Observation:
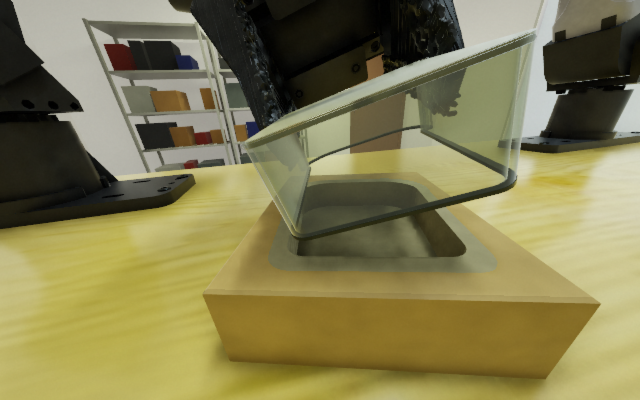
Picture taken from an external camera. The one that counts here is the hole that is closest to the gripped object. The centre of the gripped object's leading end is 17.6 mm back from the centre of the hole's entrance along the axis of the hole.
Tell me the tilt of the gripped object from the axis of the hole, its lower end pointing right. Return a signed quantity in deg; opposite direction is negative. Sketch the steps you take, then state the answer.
Lower end at (369, 166)
20 mm back along its center line: (354, 104)
If it were straight, that would be at (372, 99)
The difference has a component of 18.4 px left
At about 3.54 px/mm, that's 18.4 / 3.54 = 5.2 mm
Its top leans asin(5.2 / 20) = 15° that way, so its lower end points right
So: +15

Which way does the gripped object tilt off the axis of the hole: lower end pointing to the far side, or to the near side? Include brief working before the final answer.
If it were straight, the gripped object would be seen about 76° from end-on
It's seen about 67° from end-on
Its top leans 76 - 67 = 9° to the near side, so its lower end points to the far side
So: Far side

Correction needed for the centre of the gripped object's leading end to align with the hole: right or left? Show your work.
Lower end at (369, 166), hole at (361, 206)
Gap along the axis ≈ 17.6 mm
Pushed straight in, it lands at (367, 213)
Its miss has a component of 6.4 px right
Scale that way ≈ 2.66 px/mm
Offset = 6.4 / 2.66 = 2.4 mm
So: Left

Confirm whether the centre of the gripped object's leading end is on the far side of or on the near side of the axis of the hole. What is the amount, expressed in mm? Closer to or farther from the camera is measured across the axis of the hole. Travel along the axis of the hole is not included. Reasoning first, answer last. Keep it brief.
Lower end at (369, 166), hole at (361, 206)
Gap along the axis ≈ 17.6 mm
Pushed straight in, it lands at (367, 213)
Its miss has a component of 7.0 px to the near side
Scale that way ≈ 1.16 px/mm
Offset = 7.0 / 1.16 = 6.0 mm
So: Near side, 6.0 mm
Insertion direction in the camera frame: [0.06, 0.92, 0.40]
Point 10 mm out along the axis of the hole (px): (362, 182)
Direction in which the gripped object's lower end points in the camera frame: [0.34, 0.82, 0.46]
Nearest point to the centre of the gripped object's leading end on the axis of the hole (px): (362, 162)
